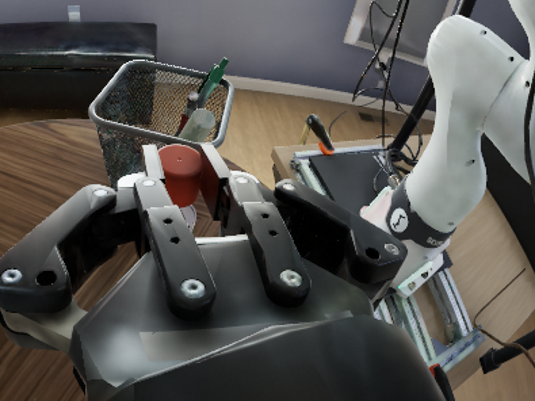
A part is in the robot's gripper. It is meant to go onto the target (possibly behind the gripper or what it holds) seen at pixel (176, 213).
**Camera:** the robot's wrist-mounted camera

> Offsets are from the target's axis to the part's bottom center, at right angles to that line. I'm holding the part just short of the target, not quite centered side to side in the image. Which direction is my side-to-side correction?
Rightward.
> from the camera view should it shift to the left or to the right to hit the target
to the right
